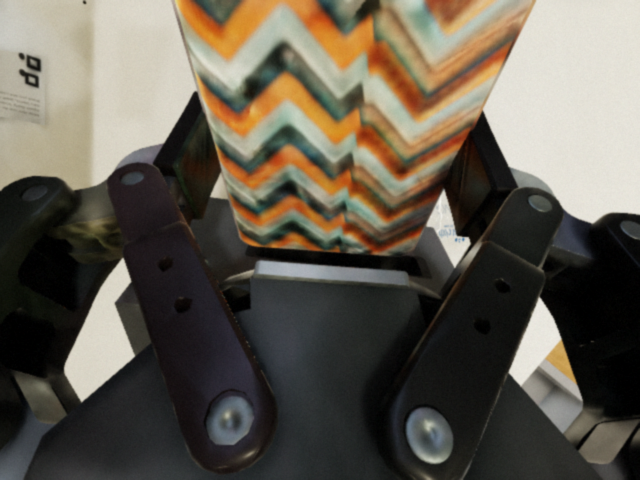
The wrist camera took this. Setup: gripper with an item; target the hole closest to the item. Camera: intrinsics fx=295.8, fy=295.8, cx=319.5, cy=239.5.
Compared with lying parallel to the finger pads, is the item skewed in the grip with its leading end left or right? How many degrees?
0 deg
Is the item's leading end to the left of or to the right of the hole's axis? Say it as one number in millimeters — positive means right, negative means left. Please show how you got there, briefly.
Leading end at (326, 241), hole at (340, 256)
Gap along the axis ≈ 6.8 mm
Pushed straight in, it lands at (324, 251)
Its miss has a component of 16.4 px left
Scale that way ≈ 2.01 px/mm
Offset = 16.4 / 2.01 = 8.2 mm
So: -8.2
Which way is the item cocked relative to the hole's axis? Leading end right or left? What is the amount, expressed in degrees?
right, 3 deg
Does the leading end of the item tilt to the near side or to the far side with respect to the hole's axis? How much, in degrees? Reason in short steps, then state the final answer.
If it were straight, the item would be seen about 54° from end-on
It's seen about 38° from end-on
Its tail end leans 54 - 38 = 16° to the near side, so its leading end points to the far side
So: far side, 16 deg
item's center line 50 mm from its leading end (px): (334, 155)
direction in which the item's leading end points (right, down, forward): [-0.04, 0.61, 0.79]
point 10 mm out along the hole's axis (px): (343, 240)
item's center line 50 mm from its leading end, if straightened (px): (346, 138)
